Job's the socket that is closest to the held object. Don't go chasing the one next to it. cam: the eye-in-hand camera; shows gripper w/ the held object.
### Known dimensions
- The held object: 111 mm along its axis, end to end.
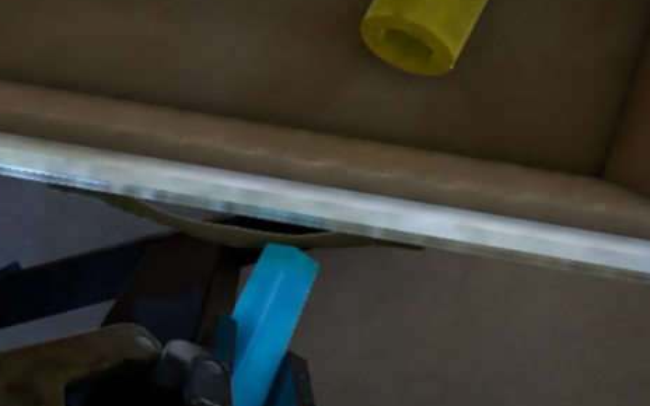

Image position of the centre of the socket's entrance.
(405, 46)
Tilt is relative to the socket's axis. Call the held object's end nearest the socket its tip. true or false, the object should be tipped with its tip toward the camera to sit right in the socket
true
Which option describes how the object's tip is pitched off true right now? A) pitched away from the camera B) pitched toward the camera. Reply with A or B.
A
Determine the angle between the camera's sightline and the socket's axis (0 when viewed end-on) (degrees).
63
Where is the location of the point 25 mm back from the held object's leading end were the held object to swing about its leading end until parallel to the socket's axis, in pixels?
(259, 320)
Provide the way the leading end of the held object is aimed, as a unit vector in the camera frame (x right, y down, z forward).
[0.39, -0.80, 0.46]
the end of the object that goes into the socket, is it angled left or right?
left
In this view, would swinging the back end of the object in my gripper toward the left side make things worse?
No
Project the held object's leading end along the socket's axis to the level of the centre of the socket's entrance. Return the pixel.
(406, 43)
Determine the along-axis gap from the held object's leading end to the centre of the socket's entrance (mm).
91.3
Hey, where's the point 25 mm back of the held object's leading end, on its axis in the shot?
(266, 318)
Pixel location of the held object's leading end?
(292, 258)
